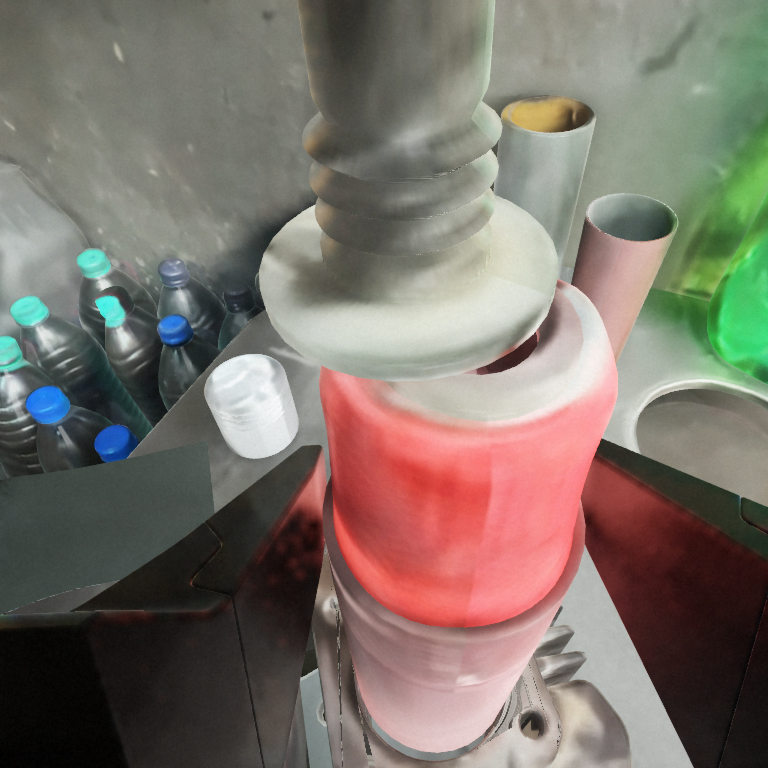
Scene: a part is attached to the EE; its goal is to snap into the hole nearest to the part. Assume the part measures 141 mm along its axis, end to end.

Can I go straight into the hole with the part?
Yes. It's lined up and straight, so slide it straight in.
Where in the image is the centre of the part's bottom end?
(431, 663)
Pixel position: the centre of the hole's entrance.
(430, 671)
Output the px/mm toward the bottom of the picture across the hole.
3.4
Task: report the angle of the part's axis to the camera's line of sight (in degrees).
16 degrees
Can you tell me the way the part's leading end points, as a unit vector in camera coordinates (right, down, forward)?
[0.02, 0.67, 0.74]
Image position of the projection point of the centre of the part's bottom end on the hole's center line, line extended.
(430, 663)
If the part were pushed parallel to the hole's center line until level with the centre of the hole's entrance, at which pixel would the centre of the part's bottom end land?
(431, 671)
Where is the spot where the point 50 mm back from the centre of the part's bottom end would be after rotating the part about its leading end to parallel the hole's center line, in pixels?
(434, 608)
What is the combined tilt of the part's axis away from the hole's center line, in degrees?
2 degrees
